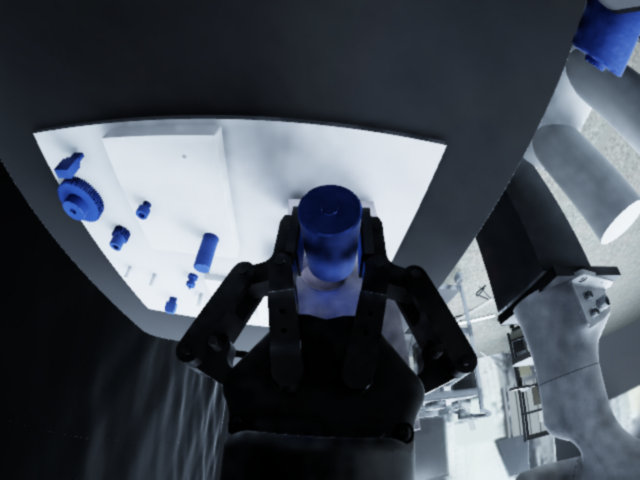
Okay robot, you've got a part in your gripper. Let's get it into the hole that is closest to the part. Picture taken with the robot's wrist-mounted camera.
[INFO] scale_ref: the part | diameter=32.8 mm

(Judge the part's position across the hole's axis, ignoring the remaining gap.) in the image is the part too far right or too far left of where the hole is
too far right

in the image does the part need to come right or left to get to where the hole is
left

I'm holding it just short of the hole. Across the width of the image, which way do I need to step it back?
To the left.

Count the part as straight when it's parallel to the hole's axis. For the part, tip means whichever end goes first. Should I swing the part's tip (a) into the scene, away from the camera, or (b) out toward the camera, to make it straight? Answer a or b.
b

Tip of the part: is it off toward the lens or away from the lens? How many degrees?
Away from the lens, 10°

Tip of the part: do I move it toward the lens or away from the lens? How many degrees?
Toward the lens, 10°

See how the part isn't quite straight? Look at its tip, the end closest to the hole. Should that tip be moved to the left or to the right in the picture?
Left

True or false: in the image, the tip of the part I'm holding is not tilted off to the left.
True

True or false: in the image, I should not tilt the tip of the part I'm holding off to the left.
False

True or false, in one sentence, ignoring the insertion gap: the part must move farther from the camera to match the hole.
False, it must not move farther from the camera.

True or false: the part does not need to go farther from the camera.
True
